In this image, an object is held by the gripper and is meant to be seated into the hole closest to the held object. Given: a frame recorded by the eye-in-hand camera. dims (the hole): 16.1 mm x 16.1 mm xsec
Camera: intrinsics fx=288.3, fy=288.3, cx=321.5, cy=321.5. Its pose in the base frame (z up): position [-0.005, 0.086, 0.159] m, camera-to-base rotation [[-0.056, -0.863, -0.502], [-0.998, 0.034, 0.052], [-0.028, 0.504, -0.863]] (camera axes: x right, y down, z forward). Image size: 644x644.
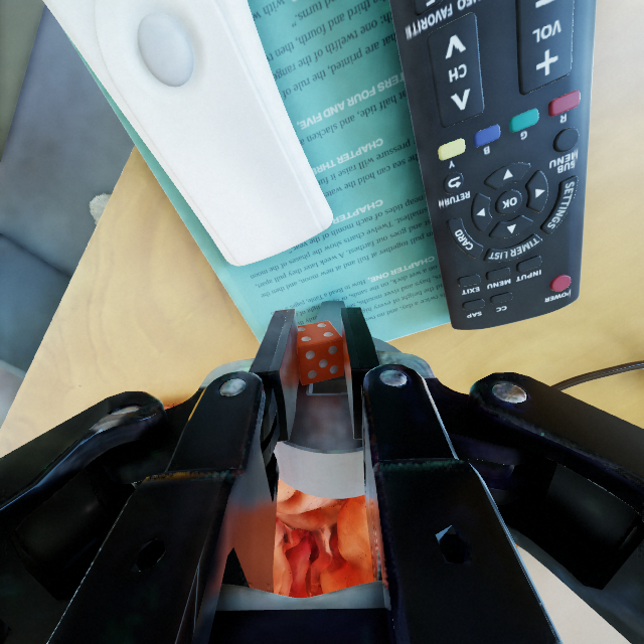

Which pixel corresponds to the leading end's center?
(317, 369)
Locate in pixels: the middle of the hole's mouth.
(333, 376)
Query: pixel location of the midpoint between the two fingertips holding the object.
(320, 334)
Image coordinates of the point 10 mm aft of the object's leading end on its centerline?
(315, 344)
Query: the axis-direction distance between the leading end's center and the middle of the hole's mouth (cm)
0.1
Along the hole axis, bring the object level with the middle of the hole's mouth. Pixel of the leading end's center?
(318, 371)
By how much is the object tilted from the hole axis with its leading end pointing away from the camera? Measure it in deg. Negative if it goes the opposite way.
-5
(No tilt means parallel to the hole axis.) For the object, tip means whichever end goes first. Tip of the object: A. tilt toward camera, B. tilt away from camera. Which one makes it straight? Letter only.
B
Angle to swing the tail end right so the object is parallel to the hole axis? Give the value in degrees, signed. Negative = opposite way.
1
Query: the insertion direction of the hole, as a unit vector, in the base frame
[-1.00, 0.00, 0.00]
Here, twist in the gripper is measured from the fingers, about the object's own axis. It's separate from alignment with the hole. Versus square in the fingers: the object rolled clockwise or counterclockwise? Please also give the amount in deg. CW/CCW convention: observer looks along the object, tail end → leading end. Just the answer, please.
17 degrees counterclockwise
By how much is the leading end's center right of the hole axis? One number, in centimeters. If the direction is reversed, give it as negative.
-0.5
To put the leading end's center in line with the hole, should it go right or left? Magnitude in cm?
0.5 cm right
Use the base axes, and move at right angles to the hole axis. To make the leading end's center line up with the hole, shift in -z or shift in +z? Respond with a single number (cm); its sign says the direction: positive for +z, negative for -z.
0.2
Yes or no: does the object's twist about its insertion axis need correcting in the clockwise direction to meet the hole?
Yes
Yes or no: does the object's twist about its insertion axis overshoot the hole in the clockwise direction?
No
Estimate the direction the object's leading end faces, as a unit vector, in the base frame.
[-1.00, -0.02, 0.09]
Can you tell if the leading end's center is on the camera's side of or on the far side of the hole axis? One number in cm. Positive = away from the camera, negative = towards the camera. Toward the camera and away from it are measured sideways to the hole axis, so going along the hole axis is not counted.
0.3
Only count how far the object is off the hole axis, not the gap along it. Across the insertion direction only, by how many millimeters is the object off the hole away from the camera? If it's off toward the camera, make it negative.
+3 mm
